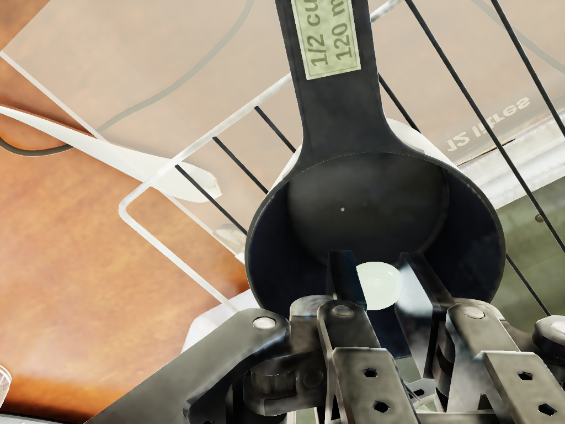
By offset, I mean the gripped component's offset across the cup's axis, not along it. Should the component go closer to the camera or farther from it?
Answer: Farther

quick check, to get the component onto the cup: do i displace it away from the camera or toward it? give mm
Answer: away from the camera, 0.9 mm

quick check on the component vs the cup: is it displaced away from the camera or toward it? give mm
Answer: toward the camera, 0.9 mm

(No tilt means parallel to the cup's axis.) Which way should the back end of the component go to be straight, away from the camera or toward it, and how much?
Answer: Toward the camera, 5 degrees.

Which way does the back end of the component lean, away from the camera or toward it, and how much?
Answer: Away from the camera, 5 degrees.

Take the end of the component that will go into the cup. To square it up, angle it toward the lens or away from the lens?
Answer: Away from the lens
